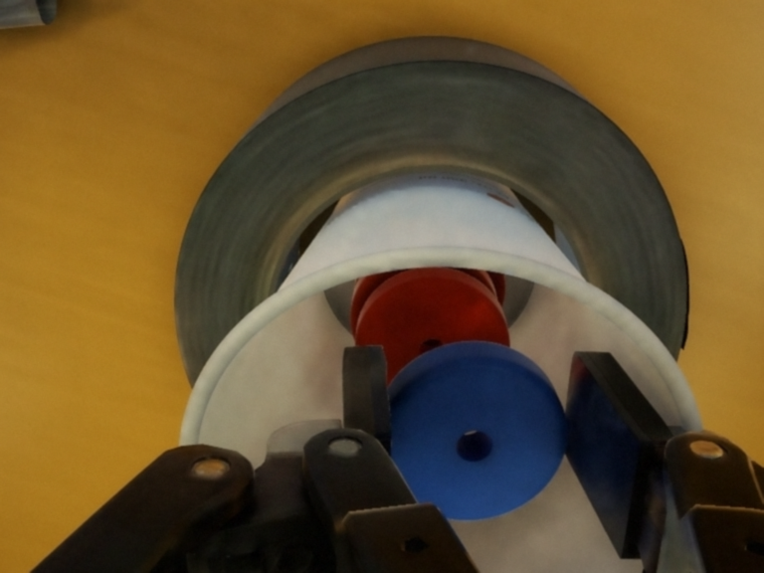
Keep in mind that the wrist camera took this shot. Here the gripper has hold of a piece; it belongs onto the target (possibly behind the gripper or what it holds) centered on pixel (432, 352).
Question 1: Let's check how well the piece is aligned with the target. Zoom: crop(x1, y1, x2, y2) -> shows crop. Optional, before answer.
crop(280, 200, 640, 560)
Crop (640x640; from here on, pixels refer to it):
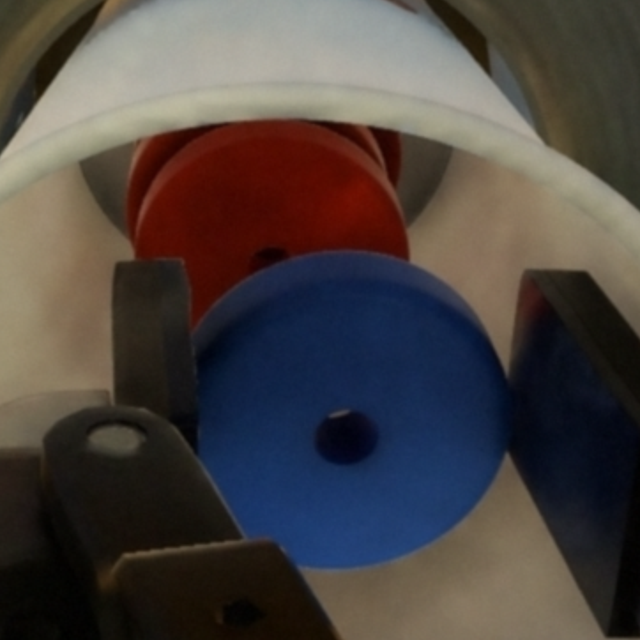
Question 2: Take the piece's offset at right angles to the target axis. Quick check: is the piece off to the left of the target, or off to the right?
It's off to the right.
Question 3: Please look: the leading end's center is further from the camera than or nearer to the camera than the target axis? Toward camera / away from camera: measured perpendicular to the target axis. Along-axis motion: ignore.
Nearer
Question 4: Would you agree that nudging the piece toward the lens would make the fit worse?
Yes
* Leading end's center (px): [333, 389]
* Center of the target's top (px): [271, 270]
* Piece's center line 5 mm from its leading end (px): [339, 413]
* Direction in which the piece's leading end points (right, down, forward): [-0.05, -0.39, 0.92]
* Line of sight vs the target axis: 28°
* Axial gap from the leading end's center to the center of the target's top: 31.4 mm
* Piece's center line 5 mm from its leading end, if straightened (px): [336, 414]
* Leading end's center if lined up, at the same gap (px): [279, 400]
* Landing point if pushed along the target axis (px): [318, 261]
